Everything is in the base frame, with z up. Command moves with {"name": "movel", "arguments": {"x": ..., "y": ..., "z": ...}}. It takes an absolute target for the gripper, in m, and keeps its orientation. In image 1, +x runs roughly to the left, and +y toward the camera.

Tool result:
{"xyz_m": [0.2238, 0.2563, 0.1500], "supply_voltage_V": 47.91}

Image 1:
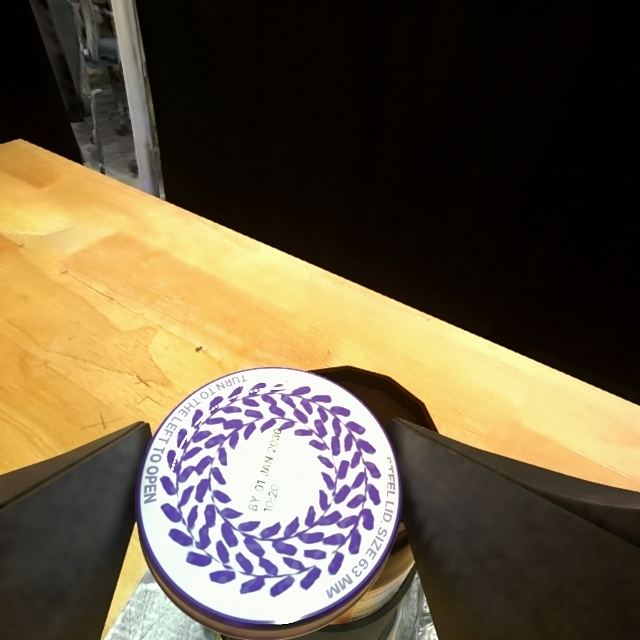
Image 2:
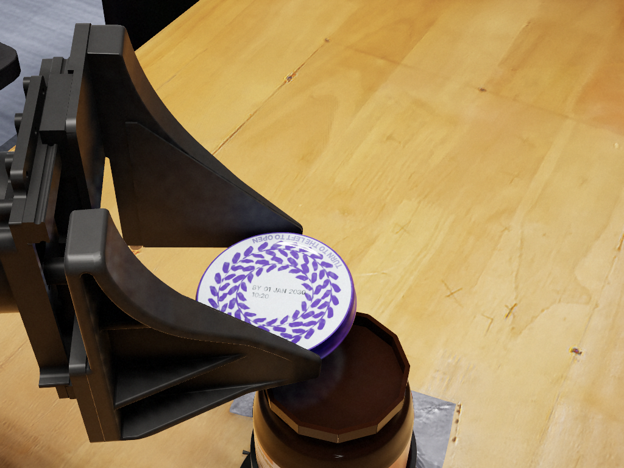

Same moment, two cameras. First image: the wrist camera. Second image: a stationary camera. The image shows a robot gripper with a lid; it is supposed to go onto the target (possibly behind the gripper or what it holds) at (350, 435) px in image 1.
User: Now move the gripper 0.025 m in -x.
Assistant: {"name": "movel", "arguments": {"x": 0.1988, "y": 0.2563, "z": 0.1500}}
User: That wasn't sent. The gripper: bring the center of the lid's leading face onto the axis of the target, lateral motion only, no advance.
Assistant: {"name": "movel", "arguments": {"x": 0.2012, "y": 0.2317, "z": 0.1500}}
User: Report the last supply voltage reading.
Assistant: 47.91 V
